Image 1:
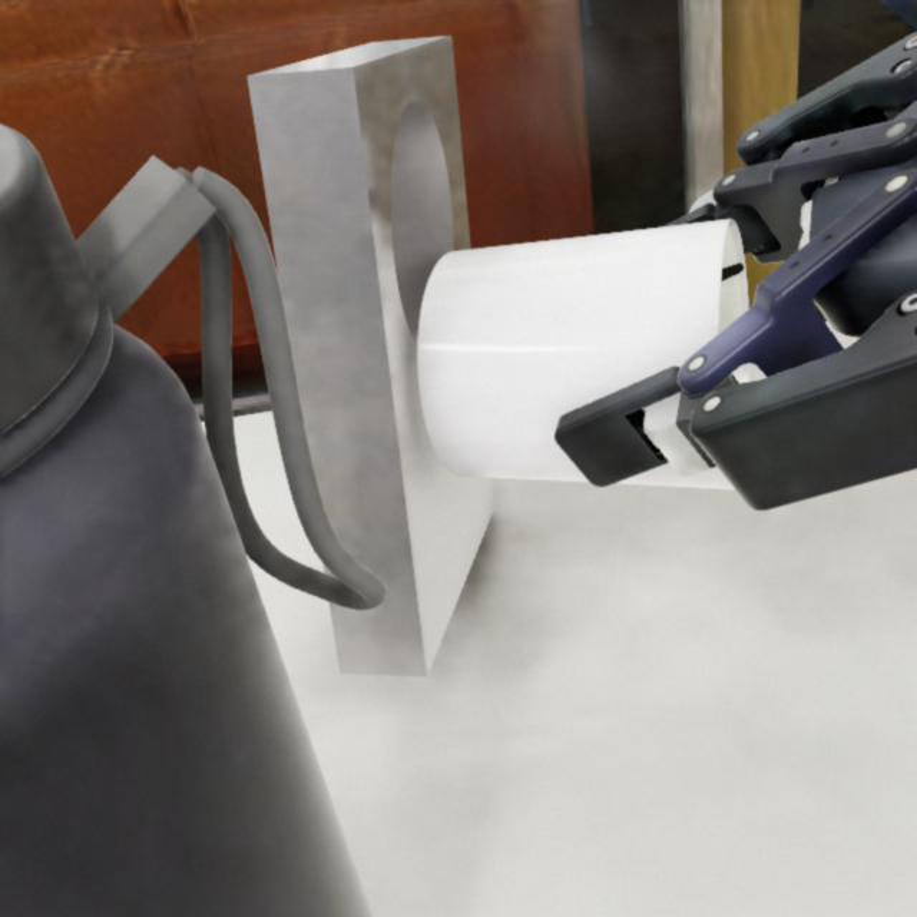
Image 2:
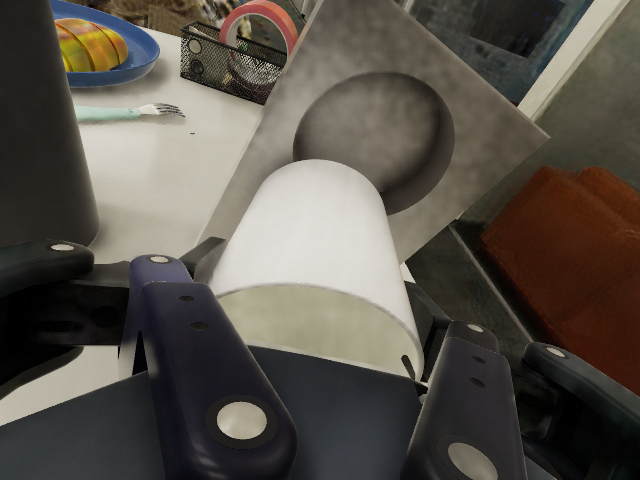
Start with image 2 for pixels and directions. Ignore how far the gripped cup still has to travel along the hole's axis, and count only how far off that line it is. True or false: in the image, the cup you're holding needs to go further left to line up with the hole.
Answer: False
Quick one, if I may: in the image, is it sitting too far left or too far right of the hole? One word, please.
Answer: left
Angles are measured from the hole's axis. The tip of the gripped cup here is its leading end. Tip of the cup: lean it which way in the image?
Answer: Left
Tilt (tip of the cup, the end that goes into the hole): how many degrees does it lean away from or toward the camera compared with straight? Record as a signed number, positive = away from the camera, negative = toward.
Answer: 6°
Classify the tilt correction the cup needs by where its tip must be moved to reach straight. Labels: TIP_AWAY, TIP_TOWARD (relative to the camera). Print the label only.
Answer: TIP_TOWARD
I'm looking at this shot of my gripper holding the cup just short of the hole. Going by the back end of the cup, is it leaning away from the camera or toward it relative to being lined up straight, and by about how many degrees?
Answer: Toward the camera, 6°
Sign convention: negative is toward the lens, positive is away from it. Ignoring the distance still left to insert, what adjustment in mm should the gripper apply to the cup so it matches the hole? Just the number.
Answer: -27.9
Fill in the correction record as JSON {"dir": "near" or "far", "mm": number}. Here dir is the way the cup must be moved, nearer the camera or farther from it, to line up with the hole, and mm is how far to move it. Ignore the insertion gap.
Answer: {"dir": "near", "mm": 27.9}
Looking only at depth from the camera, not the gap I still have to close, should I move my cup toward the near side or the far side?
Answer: Toward the near side.
